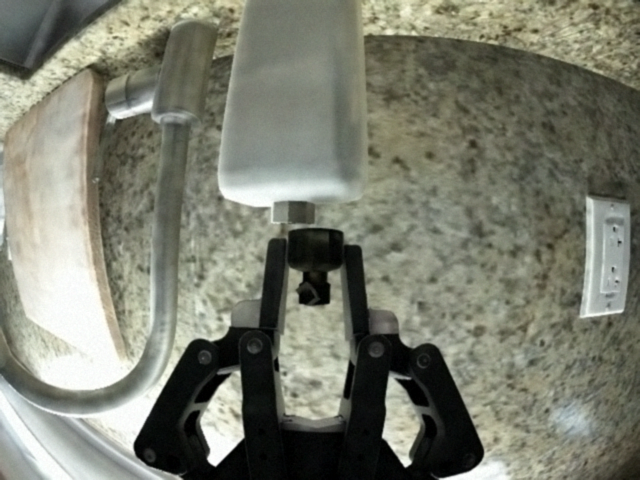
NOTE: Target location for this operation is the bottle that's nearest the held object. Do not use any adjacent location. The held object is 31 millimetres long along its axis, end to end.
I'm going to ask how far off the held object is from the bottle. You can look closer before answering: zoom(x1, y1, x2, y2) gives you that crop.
zoom(210, 170, 390, 350)
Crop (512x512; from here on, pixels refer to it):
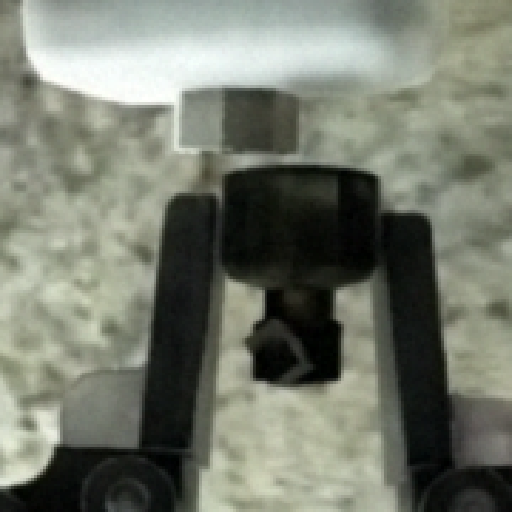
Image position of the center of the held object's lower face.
(301, 176)
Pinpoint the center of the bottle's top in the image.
(233, 151)
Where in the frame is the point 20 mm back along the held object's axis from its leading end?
(298, 312)
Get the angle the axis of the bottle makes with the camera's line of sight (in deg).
88
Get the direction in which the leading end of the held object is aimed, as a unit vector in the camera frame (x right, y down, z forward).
[0.03, -1.00, 0.10]
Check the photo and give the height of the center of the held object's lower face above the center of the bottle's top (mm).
4
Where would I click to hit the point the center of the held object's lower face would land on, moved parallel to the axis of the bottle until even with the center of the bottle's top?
(302, 152)
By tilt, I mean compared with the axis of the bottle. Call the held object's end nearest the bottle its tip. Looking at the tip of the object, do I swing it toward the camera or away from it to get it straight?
Toward
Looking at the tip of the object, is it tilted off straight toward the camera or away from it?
Away
